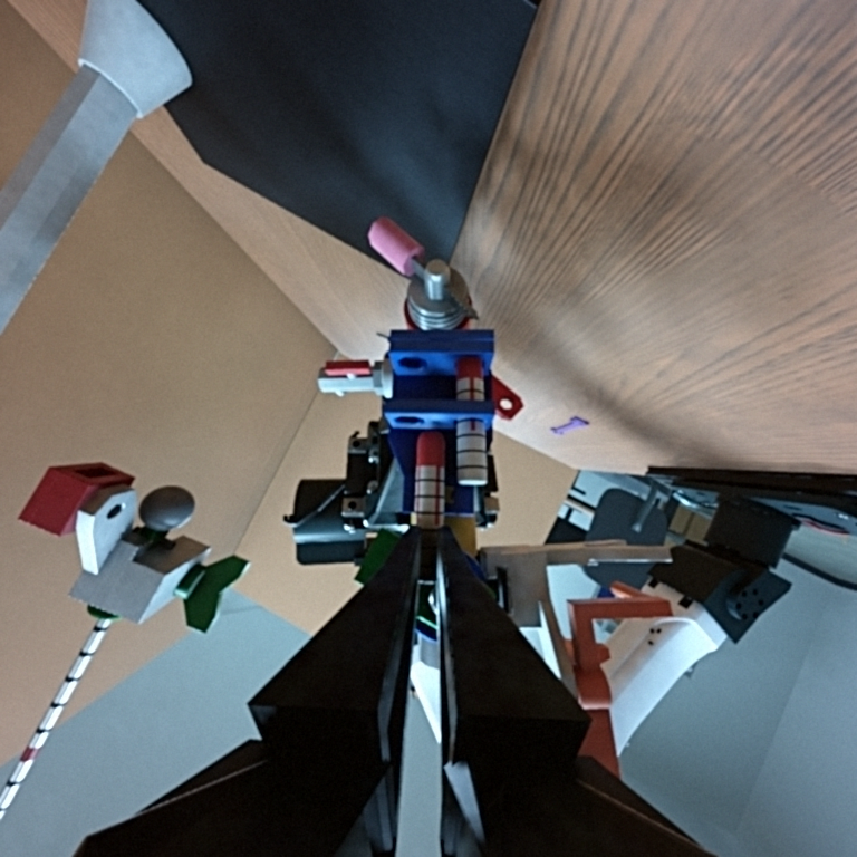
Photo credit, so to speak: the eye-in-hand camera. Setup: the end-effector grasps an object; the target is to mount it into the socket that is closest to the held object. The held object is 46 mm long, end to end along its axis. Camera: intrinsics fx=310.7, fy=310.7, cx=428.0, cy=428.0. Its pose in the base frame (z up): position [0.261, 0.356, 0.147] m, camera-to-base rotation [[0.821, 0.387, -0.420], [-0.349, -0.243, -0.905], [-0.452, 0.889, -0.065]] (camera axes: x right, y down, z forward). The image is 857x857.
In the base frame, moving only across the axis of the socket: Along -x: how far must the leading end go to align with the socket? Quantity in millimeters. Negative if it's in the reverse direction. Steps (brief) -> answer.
Move right ≈ -7.4 mm, along [0.82, -0.38, -0.43]
Move to the far side ≈ -2.0 mm, along [-0.34, -0.93, 0.17]
x: -7.4 × 0.82 + -2.0 × -0.34 = -5.4 mm
Answer: +5.4
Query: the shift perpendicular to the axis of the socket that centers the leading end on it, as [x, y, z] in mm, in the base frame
[-5.4, 4.7, 2.8]
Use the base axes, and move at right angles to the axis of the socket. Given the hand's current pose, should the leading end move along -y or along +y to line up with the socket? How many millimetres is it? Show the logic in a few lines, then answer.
Move right ≈ -7.4 mm, along [0.82, -0.38, -0.43]
Move to the far side ≈ -2.0 mm, along [-0.34, -0.93, 0.17]
y: -7.4 × -0.38 + -2.0 × -0.93 = 4.7 mm
Answer: 4.7 mm +y
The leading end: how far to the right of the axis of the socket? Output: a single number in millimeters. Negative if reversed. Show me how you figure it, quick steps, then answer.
Leading end at (431, 432), socket at (410, 420)
Gap along the axis ≈ 3.6 mm
Pushed straight in, it lands at (431, 422)
Its miss has a component of 21.7 px right
Scale that way ≈ 2.94 px/mm
Offset = 21.7 / 2.94 = 7.4 mm
Answer: +7.4
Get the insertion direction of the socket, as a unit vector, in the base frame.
[-0.46, 0.00, -0.89]
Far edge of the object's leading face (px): (431, 435)
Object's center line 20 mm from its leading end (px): (429, 492)
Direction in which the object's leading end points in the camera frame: [0.03, -0.97, 0.26]
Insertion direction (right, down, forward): [0.02, -0.97, 0.25]
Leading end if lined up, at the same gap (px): (409, 430)
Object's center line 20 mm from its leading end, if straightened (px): (430, 492)
